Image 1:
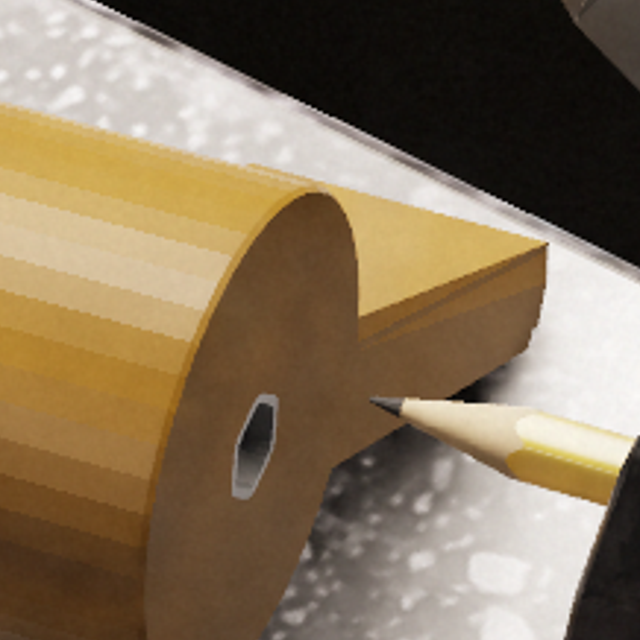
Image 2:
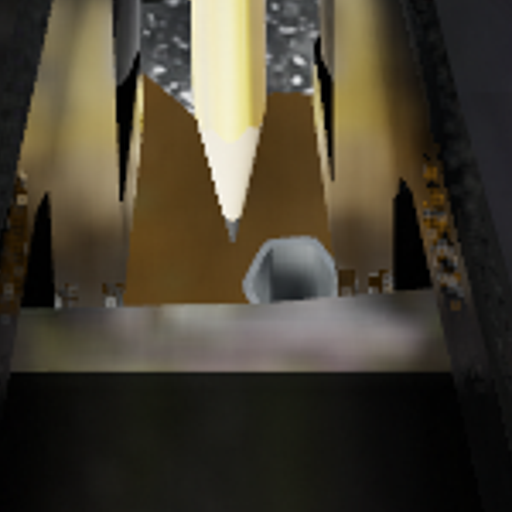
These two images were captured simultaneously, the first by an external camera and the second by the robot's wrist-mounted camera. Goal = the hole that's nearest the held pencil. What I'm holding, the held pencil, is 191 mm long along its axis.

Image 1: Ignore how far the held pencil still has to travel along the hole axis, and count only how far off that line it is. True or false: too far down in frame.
False
